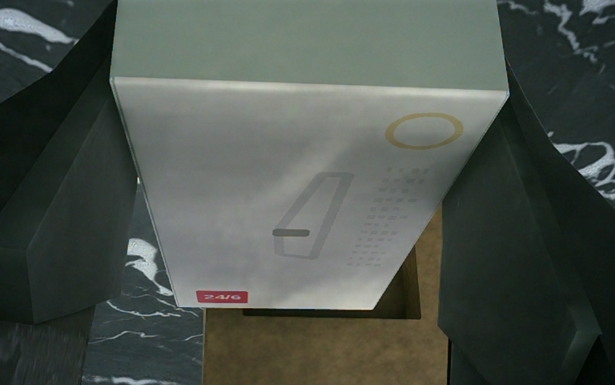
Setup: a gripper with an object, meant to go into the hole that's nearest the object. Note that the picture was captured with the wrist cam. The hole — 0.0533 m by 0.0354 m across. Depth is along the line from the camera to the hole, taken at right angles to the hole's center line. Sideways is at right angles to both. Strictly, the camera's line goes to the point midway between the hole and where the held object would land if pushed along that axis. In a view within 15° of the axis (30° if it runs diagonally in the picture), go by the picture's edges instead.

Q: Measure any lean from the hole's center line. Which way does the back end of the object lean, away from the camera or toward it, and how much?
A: Toward the camera, 2 degrees.

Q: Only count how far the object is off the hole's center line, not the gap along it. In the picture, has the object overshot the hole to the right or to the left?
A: It has overshot to the left.

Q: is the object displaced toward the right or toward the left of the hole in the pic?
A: toward the left

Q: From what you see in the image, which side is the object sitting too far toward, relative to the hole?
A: The left

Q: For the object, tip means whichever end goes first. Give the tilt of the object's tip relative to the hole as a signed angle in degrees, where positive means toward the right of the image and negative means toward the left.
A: +3°

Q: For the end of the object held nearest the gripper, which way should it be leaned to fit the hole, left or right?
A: right

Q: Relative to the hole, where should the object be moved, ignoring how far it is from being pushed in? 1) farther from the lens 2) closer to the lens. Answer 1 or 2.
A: 1

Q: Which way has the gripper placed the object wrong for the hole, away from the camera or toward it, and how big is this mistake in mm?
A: Toward the camera, 9.8 mm.
